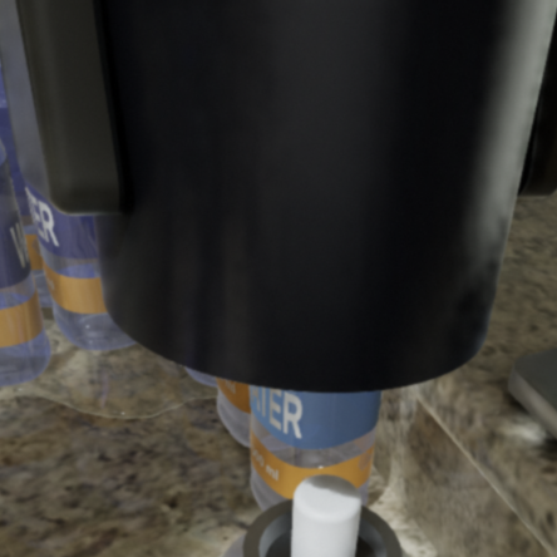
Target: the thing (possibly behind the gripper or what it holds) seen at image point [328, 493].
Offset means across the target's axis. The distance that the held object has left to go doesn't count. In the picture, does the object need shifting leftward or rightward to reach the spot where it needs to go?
It needs shifting rightward.

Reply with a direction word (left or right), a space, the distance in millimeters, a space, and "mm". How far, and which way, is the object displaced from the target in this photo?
left 6.0 mm

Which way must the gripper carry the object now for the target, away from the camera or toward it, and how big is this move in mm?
Away from the camera, 3.0 mm.

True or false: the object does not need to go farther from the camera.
False

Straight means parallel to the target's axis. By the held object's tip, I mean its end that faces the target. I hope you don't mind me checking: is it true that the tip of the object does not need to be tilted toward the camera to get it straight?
Yes

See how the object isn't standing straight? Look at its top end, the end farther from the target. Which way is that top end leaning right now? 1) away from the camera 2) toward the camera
1
